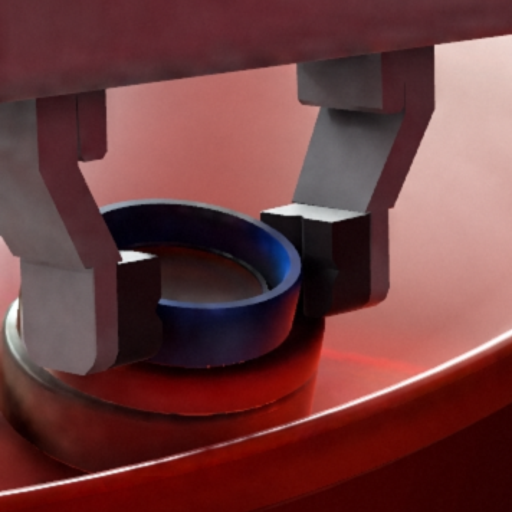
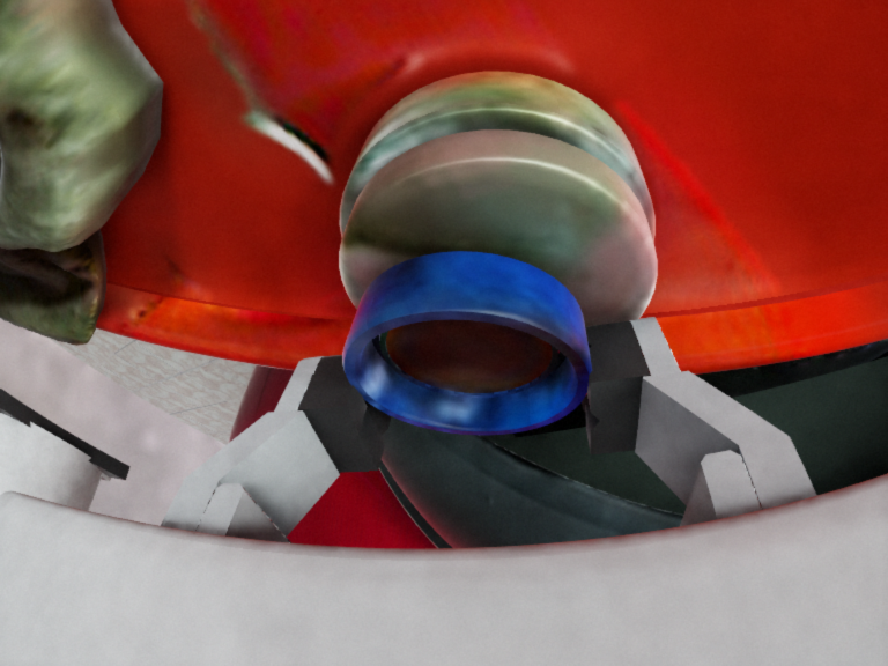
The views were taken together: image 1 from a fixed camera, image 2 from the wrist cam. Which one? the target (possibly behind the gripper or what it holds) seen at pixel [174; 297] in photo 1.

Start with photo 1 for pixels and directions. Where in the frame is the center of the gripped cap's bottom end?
[176, 313]

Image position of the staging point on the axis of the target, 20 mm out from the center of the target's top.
[188, 195]

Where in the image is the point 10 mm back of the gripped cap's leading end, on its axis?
[182, 261]

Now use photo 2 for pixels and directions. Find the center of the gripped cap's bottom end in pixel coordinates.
[470, 327]

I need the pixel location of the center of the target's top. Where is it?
[496, 295]

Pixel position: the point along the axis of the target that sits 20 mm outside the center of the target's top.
[490, 404]

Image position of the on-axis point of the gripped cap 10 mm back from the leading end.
[466, 376]

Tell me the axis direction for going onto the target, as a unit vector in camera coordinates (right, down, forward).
[0.11, -0.82, 0.57]

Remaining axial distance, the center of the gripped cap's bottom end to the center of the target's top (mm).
1.5 mm

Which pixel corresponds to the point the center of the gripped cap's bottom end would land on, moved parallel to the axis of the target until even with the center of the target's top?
[471, 320]

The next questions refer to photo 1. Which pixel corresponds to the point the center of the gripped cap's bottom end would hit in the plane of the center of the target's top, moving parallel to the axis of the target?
[175, 320]

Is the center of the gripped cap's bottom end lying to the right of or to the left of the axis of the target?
right

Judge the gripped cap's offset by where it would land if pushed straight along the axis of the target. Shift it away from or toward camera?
Away

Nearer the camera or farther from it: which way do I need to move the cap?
Farther from it.

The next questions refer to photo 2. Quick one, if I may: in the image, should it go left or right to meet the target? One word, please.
right

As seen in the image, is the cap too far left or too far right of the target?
Too far left
